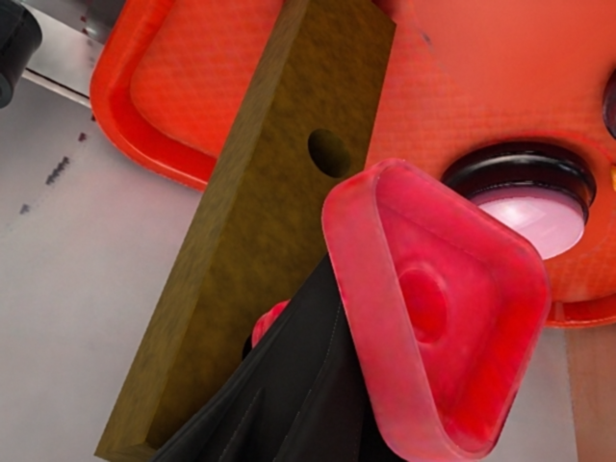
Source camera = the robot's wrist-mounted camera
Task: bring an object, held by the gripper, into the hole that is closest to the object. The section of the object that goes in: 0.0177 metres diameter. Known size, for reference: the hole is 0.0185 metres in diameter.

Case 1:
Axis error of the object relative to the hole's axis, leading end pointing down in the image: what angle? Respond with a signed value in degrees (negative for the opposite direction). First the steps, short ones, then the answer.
Leading end at (276, 344)
50 mm back along its center line: (443, 299)
If it were straight, that would be at (438, 281)
The difference has a component of 18.6 px down in the image
At about 5.85 px/mm, that's 18.6 / 5.85 = 3.2 mm
Its rear end leans asin(3.2 / 50) = 4° that way, so its leading end points up in the image
Answer: -4

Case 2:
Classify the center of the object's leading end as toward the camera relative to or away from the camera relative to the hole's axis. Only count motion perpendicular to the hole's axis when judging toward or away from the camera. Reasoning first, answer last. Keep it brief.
Leading end at (276, 344), hole at (272, 361)
Gap along the axis ≈ 18.0 mm
Pushed straight in, it lands at (236, 360)
Its miss has a component of 33.0 px toward the camera
Scale that way ≈ 3.21 px/mm
Offset = 33.0 / 3.21 = 10.3 mm
Answer: Toward
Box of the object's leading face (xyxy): [248, 312, 303, 378]
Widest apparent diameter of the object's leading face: 67 px
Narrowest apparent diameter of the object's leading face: 53 px
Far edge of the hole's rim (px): (297, 351)
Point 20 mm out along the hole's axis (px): (318, 344)
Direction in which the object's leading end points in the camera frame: [-0.61, 0.29, 0.73]
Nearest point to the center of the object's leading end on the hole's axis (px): (313, 346)
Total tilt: 4°
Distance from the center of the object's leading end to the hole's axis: 10.8 mm
